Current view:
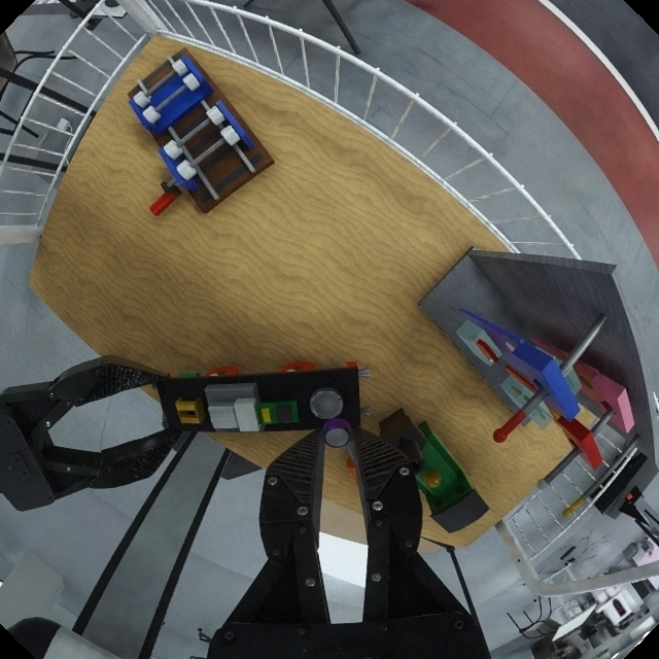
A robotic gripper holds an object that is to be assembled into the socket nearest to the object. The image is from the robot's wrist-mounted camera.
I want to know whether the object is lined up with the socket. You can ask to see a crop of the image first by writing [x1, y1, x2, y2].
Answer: [280, 370, 390, 480]
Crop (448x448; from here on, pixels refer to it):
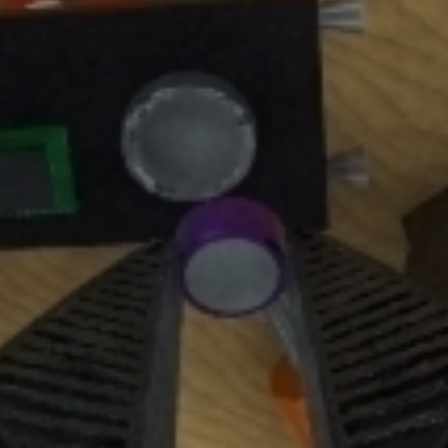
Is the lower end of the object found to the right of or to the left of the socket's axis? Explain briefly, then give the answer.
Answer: Leading end at (230, 240), socket at (188, 145)
Gap along the axis ≈ 15.7 mm
Pushed straight in, it lands at (227, 190)
Its miss has a component of 37.6 px to the right
Scale that way ≈ 5.78 px/mm
Offset = 37.6 / 5.78 = 6.5 mm
Answer: Right
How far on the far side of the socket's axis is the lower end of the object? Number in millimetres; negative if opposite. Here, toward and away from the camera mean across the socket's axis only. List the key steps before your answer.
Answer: Leading end at (230, 240), socket at (188, 145)
Gap along the axis ≈ 15.7 mm
Pushed straight in, it lands at (227, 190)
Its miss has a component of 45.9 px further from the camera
Scale that way ≈ 4.91 px/mm
Offset = 45.9 / 4.91 = 9.3 mm
Answer: 9.3
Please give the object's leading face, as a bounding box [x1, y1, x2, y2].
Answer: [175, 195, 284, 283]
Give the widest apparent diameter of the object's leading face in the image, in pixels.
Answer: 110
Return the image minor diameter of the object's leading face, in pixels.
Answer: 88
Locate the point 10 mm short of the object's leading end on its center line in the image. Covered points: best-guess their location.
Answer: (231, 276)
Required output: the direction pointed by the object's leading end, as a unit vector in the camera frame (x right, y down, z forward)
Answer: [-0.01, -0.29, 0.96]
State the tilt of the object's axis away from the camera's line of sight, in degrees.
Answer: 35
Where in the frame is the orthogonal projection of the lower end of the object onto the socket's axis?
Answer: (188, 193)
